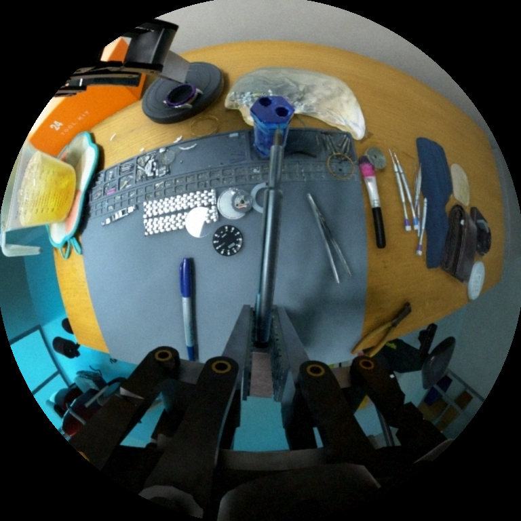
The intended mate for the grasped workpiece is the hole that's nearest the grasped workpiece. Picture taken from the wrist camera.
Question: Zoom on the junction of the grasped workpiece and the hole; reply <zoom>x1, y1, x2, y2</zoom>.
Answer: <zoom>210, 280, 310, 380</zoom>
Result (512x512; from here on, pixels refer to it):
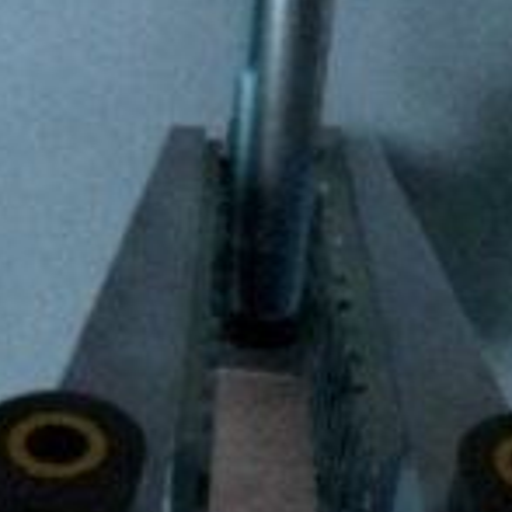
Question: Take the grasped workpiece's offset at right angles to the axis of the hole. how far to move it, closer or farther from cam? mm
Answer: farther, 1.7 mm
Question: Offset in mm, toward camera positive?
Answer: 1.7 mm
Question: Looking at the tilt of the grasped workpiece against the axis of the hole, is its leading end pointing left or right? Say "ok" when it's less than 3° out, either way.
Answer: ok
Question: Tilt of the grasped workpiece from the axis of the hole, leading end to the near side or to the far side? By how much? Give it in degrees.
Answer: Far side, 2.2°
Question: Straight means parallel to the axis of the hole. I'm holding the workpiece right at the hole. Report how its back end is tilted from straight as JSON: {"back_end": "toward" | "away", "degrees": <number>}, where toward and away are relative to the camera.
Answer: {"back_end": "toward", "degrees": 2.2}
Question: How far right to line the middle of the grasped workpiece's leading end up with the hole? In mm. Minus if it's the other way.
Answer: 0.1
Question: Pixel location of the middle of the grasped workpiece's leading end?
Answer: (258, 299)
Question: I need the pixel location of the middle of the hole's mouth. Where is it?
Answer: (257, 321)
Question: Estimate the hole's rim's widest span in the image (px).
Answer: 102 px
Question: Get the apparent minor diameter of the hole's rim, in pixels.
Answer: 55 px
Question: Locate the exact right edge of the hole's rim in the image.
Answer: (308, 325)
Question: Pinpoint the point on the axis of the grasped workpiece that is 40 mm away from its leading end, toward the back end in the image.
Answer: (286, 17)
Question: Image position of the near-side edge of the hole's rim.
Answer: (254, 349)
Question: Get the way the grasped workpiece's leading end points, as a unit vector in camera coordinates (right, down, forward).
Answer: [-0.08, 0.98, 0.18]
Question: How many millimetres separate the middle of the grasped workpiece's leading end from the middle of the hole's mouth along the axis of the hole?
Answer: 4.7 mm
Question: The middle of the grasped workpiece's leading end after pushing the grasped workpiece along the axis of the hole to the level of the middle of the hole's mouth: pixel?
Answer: (255, 327)
